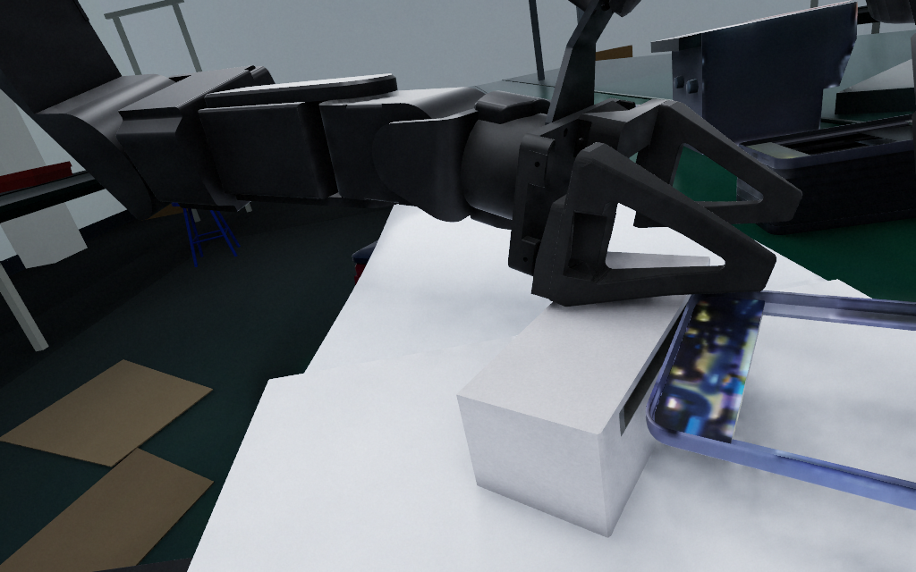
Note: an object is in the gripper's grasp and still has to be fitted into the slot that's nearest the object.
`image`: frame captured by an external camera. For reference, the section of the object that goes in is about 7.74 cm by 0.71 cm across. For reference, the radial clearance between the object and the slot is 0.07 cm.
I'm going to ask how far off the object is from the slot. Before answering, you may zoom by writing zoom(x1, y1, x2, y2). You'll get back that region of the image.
zoom(476, 132, 916, 572)
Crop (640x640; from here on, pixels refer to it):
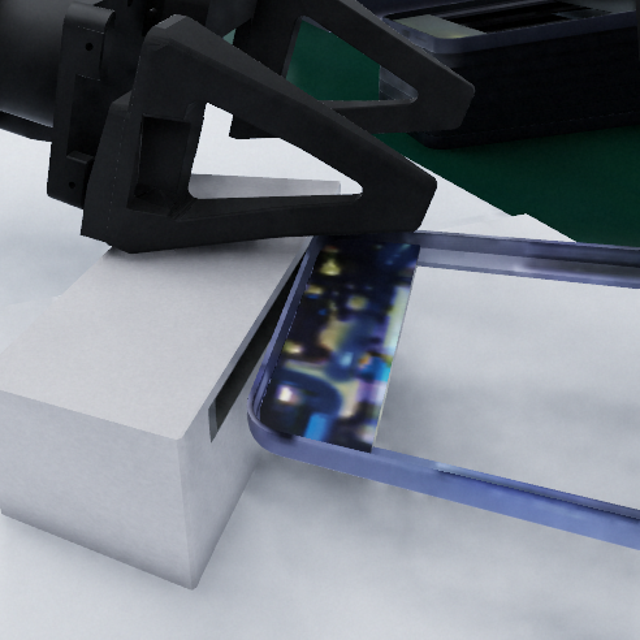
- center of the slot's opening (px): (270, 324)
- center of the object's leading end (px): (282, 320)
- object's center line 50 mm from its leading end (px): (528, 359)
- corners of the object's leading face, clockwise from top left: (313, 229), (315, 249), (243, 431), (240, 411)
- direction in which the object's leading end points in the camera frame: [-0.80, -0.09, 0.59]
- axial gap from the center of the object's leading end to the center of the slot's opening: 3 mm
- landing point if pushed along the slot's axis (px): (270, 318)
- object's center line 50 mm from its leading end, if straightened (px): (528, 360)

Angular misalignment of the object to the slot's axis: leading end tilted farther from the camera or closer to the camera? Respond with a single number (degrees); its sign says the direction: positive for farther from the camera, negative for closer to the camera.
-1

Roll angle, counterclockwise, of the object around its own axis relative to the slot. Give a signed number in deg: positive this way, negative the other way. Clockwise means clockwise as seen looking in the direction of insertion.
11
